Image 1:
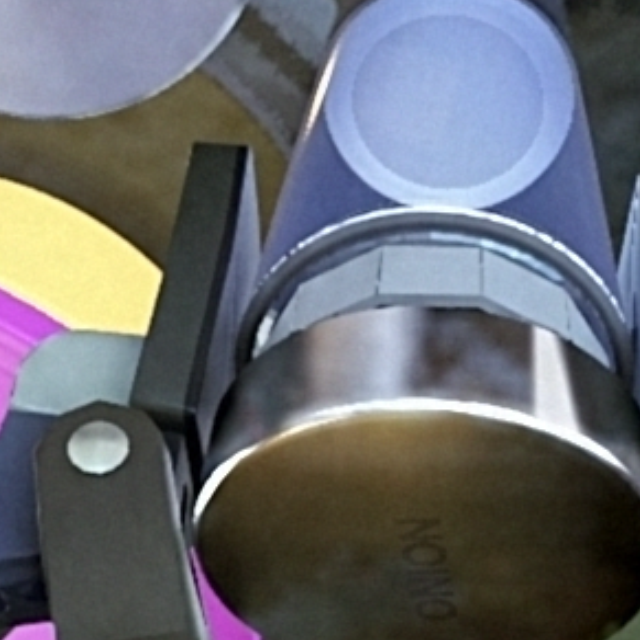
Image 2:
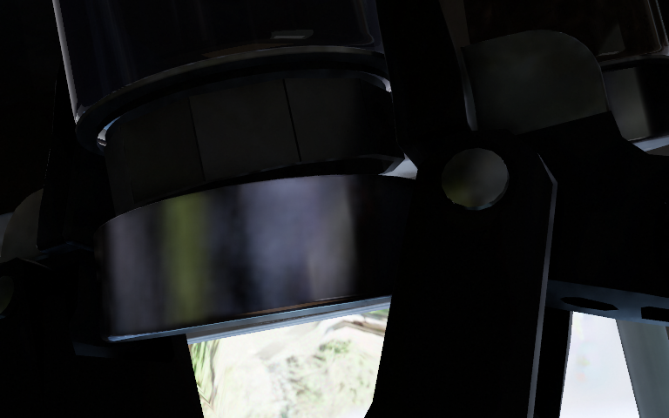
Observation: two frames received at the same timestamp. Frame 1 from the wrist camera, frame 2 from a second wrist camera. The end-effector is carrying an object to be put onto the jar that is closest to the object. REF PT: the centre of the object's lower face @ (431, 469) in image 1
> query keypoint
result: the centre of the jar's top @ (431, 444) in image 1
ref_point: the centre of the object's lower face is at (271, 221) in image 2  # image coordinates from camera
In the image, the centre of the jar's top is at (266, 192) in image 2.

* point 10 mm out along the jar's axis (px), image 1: (428, 510)
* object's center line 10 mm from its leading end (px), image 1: (428, 547)
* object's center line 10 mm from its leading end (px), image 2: (281, 297)
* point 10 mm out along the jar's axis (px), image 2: (281, 266)
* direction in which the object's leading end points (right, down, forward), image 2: [-0.15, -0.97, 0.19]
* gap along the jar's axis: 0.39 cm
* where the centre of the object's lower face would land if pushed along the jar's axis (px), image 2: (265, 193)
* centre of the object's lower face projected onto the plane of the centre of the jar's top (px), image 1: (432, 444)
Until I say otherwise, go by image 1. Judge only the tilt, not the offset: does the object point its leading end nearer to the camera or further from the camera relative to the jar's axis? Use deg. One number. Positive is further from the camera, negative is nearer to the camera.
-7.3
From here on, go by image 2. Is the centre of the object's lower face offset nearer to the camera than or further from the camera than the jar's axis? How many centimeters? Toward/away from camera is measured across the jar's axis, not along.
0.00 cm
